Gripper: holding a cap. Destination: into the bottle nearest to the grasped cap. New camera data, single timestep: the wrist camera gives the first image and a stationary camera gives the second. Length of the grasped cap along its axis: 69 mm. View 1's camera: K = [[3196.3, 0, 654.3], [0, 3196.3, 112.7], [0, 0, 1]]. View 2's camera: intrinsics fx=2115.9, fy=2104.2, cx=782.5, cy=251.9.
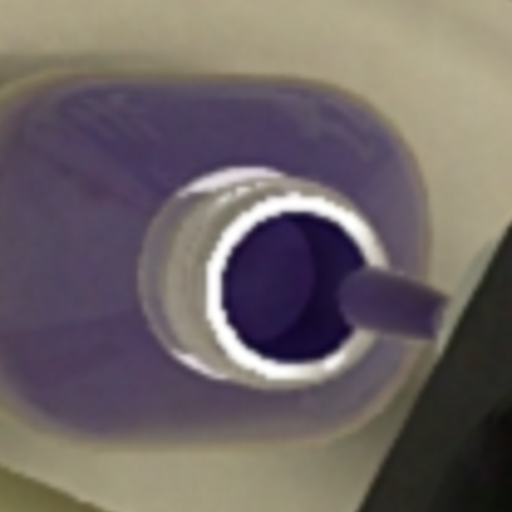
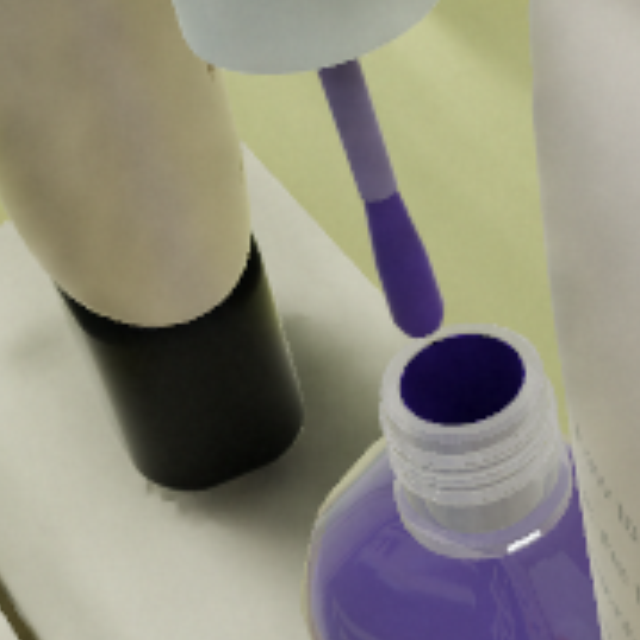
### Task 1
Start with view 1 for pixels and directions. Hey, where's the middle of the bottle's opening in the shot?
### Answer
[296, 287]
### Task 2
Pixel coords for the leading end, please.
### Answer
[360, 295]
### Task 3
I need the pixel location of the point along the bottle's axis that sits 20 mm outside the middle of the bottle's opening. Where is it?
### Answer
[392, 313]
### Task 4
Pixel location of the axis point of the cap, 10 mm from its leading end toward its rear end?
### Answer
[434, 316]
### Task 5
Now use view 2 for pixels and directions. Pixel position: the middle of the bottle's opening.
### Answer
[461, 377]
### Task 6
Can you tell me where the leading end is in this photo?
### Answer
[423, 326]
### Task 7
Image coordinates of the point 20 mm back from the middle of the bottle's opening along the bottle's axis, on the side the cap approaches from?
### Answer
[419, 177]
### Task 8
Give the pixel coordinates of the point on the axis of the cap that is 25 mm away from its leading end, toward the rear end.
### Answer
[329, 37]
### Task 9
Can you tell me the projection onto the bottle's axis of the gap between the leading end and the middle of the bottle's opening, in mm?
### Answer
4 mm
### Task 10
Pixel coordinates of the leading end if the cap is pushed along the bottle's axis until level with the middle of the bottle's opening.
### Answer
[431, 363]
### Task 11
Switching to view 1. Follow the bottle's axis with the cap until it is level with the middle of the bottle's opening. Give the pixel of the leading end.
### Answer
[341, 291]
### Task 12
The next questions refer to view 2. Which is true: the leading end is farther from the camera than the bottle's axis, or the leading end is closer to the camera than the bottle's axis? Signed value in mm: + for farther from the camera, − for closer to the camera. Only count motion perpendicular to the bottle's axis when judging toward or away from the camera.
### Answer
+2
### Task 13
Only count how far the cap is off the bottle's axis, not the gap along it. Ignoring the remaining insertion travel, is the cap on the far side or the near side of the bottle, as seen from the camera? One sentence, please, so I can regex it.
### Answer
It is on the far side.
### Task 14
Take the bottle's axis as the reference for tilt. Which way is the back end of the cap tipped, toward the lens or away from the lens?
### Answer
Away from the lens
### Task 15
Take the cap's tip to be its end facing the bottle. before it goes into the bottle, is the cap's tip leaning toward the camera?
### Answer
yes
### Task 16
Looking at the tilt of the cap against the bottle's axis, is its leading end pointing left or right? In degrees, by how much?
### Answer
right, 4°
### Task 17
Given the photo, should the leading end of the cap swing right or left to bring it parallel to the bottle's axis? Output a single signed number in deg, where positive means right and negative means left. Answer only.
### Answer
-4
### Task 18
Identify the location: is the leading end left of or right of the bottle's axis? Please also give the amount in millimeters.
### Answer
left, 2 mm
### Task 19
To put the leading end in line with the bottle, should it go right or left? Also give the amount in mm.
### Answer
right, 2 mm
